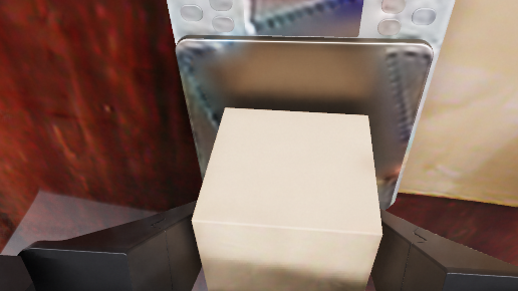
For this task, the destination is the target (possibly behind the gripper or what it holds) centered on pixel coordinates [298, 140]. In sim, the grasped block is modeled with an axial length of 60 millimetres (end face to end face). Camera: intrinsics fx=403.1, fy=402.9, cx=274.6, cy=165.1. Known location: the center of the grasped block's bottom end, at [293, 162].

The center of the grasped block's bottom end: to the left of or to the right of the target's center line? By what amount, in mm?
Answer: Left, 2.0 mm

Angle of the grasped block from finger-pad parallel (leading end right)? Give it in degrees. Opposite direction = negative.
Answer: +1

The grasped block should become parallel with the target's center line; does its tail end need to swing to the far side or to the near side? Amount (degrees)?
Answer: 0°

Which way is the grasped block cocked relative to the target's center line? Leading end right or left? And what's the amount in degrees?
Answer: Right, 1°

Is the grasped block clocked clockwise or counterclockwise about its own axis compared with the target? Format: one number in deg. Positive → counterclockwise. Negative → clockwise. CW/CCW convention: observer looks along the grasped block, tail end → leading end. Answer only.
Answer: -1

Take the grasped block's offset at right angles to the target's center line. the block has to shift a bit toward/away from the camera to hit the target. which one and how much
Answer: toward, 7.1 mm

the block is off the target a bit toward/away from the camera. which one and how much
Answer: away, 7.1 mm

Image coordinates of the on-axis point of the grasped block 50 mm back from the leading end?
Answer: [285, 254]

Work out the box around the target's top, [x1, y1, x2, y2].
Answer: [170, 37, 439, 213]

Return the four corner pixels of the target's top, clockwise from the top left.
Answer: [170, 37], [439, 43], [389, 213], [206, 205]

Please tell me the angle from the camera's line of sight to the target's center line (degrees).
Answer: 41°

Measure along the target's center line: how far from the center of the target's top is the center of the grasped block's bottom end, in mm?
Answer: 7.2 mm

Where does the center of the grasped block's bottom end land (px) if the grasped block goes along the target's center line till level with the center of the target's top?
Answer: [294, 151]

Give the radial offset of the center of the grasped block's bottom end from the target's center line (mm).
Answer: 7.4 mm
